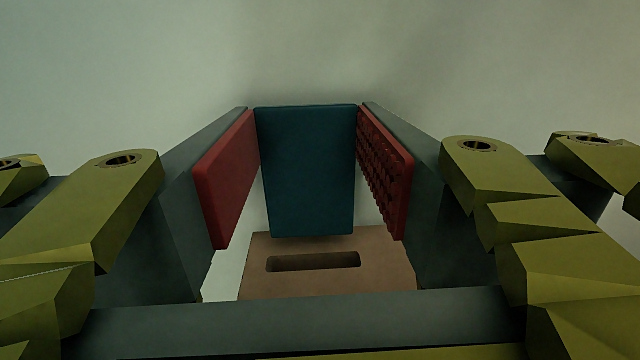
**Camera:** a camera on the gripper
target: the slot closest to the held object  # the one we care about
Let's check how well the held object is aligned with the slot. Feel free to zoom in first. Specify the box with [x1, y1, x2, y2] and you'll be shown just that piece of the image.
[140, 60, 440, 360]
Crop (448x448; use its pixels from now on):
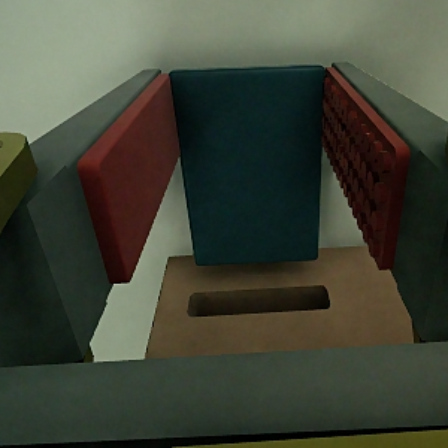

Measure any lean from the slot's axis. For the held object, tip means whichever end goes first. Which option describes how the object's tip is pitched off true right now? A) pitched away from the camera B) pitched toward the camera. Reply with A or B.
B

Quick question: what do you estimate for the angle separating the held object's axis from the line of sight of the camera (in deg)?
51

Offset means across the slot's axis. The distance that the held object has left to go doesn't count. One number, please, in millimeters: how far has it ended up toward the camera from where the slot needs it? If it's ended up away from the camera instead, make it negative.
-10.2 mm

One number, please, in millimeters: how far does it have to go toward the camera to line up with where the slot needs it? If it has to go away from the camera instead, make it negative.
+10.2 mm

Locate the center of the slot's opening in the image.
(258, 300)

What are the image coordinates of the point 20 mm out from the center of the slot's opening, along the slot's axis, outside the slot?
(256, 254)

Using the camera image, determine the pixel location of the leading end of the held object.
(256, 260)

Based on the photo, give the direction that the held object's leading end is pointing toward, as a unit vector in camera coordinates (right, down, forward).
[0.03, 0.89, 0.45]

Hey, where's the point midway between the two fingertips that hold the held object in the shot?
(249, 110)

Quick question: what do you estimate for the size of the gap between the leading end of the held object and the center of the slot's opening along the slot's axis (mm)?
7.6

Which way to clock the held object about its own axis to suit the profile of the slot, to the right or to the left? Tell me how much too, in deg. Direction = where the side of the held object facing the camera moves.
0°

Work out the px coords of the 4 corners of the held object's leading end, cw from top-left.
(196, 258), (316, 252), (318, 262), (194, 268)
